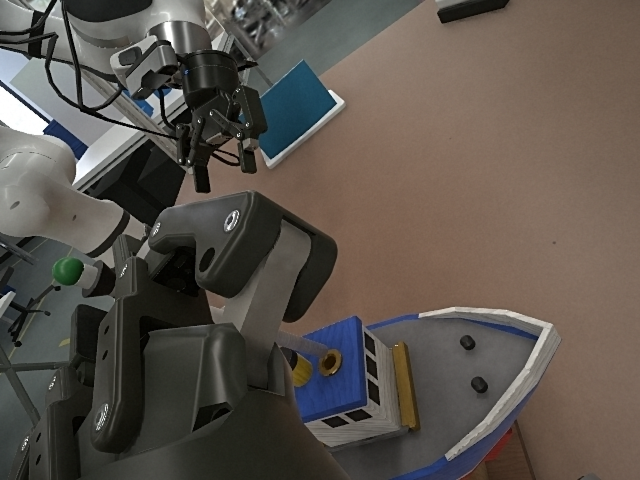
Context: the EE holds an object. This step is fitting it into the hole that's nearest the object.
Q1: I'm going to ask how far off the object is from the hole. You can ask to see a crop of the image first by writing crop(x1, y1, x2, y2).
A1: crop(270, 280, 370, 380)
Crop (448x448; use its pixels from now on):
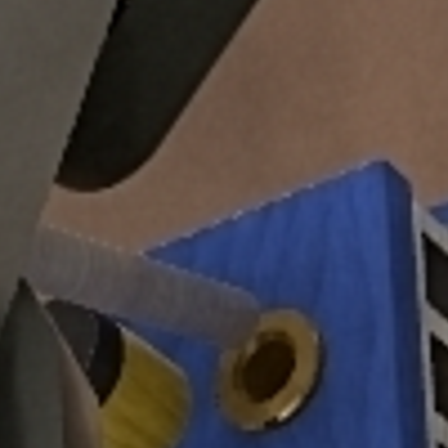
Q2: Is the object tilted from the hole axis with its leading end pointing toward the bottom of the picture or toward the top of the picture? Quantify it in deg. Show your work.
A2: Leading end at (246, 322)
30 mm back along its center line: (87, 272)
If it were straight, that would be at (109, 217)
The difference has a component of 57.7 px toward the bottom of the picture
At about 8.18 px/mm, that's 57.7 / 8.18 = 7.1 mm
Its back end leans asin(7.1 / 30) = 14° that way, so its leading end points toward the top of the picture
Final answer: up, 14°
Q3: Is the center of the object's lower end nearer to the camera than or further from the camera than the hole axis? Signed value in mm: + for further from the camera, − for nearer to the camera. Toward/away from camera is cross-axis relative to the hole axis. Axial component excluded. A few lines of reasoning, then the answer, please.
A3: Leading end at (246, 322), hole at (264, 366)
Gap along the axis ≈ 3.2 mm
Pushed straight in, it lands at (259, 333)
Its miss has a component of 23.0 px further from the camera
Scale that way ≈ 5.38 px/mm
Offset = 23.0 / 5.38 = 4.3 mm
Final answer: 4.3
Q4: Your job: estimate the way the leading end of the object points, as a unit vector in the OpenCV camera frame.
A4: [0.67, 0.38, 0.64]
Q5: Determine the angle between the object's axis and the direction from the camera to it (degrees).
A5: 44°
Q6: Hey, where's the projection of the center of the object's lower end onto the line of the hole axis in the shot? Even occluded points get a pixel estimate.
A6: (251, 356)
